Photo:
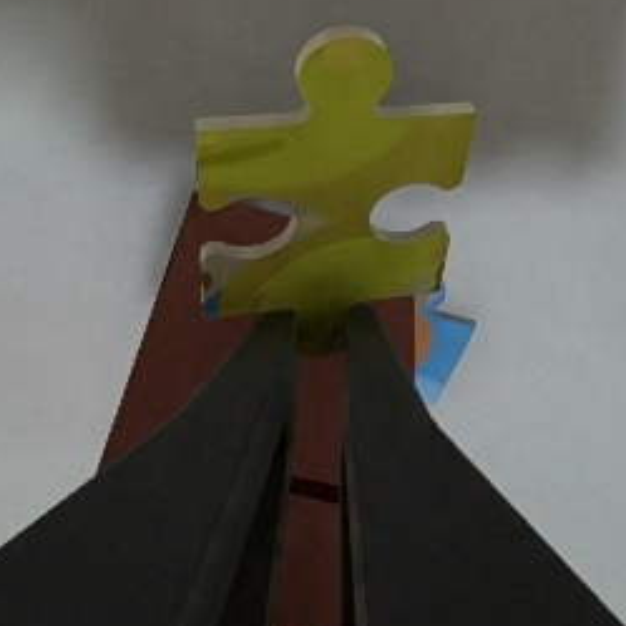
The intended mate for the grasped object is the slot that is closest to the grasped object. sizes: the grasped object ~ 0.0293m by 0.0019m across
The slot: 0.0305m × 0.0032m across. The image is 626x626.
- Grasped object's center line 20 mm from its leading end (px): (328, 245)
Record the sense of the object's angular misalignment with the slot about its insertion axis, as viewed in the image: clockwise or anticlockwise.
anticlockwise
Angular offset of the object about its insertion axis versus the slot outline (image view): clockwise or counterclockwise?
counterclockwise
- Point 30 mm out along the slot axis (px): (331, 350)
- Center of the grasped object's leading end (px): (319, 350)
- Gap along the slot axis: 33.3 mm
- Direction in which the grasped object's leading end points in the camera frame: [-0.10, 0.77, 0.63]
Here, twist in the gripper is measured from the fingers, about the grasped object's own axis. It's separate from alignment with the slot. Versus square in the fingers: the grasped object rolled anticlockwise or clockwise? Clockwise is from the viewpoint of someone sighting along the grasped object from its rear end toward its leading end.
Anticlockwise
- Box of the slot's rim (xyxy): [175, 449, 370, 511]
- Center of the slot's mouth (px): (275, 480)
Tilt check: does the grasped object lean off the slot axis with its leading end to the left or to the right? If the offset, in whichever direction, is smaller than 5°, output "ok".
Right
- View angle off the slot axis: 37°
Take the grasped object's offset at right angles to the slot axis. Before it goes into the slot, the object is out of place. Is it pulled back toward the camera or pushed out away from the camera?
Pulled back
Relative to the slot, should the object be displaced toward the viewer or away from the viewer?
Away from the viewer
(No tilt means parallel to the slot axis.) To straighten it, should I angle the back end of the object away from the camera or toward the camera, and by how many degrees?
Away from the camera, 9 degrees
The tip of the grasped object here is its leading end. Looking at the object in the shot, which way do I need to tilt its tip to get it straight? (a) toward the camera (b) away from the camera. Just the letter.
a
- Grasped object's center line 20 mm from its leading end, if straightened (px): (366, 238)
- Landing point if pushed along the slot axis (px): (256, 499)
